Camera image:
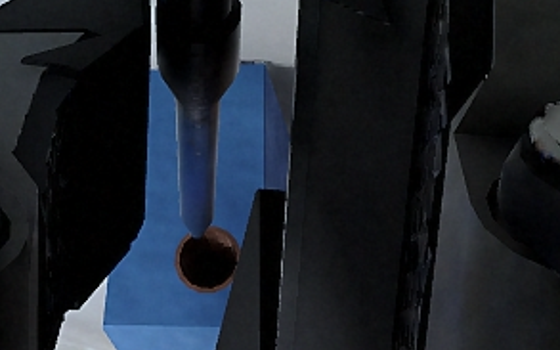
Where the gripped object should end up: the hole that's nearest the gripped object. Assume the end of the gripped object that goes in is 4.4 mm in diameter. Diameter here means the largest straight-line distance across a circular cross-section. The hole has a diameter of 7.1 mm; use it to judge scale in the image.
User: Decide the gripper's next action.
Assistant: Tilt the gripped object's tail end 13° left, pivoting on its leading end. Then slide it straight in.
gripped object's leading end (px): (196, 231)
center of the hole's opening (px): (207, 258)
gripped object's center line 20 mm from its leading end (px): (197, 131)
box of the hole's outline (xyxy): [179, 230, 236, 288]
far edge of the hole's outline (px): (195, 233)
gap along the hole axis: 7 mm
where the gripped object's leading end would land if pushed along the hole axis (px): (209, 259)
